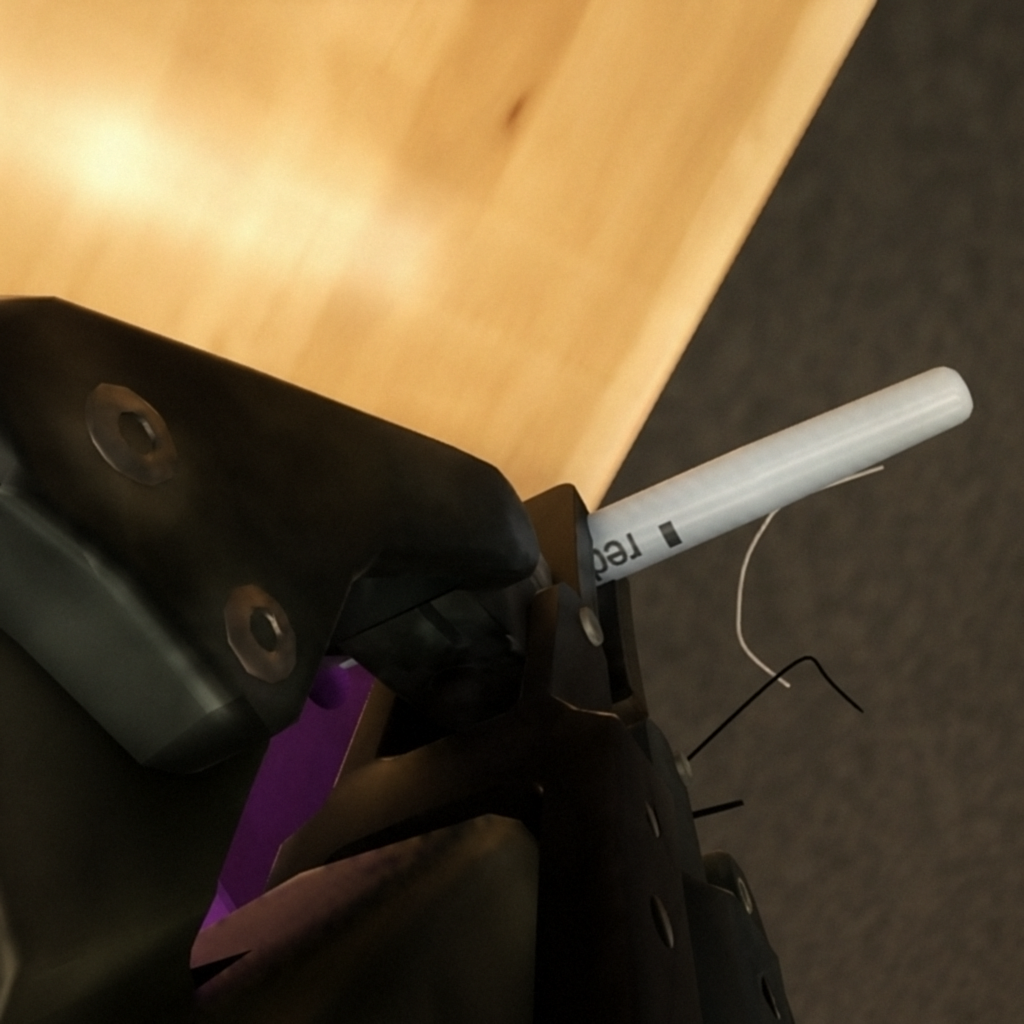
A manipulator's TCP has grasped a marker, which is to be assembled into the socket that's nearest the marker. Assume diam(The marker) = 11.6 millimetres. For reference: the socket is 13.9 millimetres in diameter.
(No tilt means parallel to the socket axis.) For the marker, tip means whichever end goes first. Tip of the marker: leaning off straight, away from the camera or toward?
Toward
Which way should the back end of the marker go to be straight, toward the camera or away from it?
Toward the camera, by 2.9°.
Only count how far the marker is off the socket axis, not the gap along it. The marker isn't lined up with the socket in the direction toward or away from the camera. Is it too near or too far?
Too far
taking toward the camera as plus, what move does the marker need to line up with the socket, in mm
+3 mm
